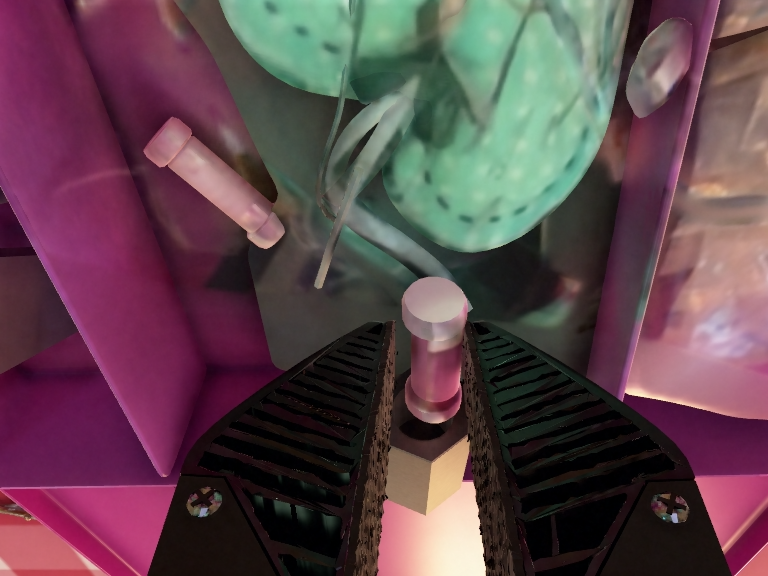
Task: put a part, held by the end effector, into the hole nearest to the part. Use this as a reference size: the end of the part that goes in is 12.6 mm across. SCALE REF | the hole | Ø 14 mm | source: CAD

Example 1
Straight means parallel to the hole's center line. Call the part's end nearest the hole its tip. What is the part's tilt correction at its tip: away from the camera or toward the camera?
The tip needs 6° away from the camera.
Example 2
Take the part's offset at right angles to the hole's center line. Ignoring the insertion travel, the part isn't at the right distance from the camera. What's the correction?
Bring it closer to the camera.
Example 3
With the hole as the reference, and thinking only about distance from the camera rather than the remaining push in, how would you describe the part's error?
Further from the camera than the target
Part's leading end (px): (432, 400)
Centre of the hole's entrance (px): (423, 410)
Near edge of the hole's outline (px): (420, 440)
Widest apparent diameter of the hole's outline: 62 px
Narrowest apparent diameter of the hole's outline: 57 px
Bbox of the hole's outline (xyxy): [392, 382, 453, 440]
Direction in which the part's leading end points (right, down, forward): [0.00, 0.65, 0.76]
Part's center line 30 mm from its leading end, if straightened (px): (439, 333)
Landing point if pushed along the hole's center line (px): (432, 403)
